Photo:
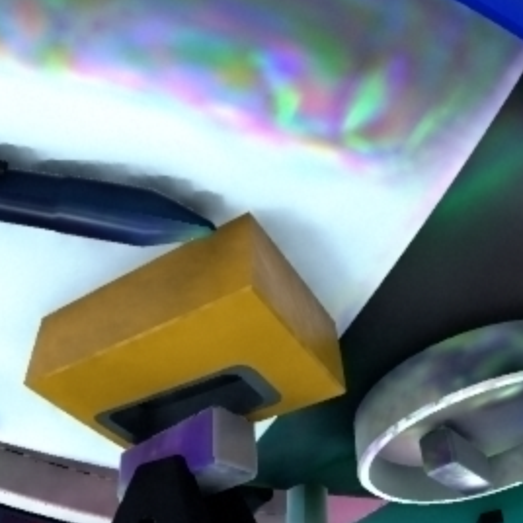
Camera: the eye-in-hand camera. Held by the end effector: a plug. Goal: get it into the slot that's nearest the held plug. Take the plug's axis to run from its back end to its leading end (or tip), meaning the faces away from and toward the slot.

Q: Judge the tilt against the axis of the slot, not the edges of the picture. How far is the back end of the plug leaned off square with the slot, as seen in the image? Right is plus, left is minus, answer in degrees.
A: 3°

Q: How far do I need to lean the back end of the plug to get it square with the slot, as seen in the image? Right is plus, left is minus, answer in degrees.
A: -3°

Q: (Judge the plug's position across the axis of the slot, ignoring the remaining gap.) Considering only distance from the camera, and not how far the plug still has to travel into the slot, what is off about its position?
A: It is too far from the camera

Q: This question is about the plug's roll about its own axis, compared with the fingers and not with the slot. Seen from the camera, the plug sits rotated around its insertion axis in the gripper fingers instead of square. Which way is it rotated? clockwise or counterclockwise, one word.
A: counterclockwise

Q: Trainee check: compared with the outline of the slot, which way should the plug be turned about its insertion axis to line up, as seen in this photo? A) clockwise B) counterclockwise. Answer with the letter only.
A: A

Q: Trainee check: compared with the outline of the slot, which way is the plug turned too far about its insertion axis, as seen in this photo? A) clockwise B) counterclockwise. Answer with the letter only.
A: B
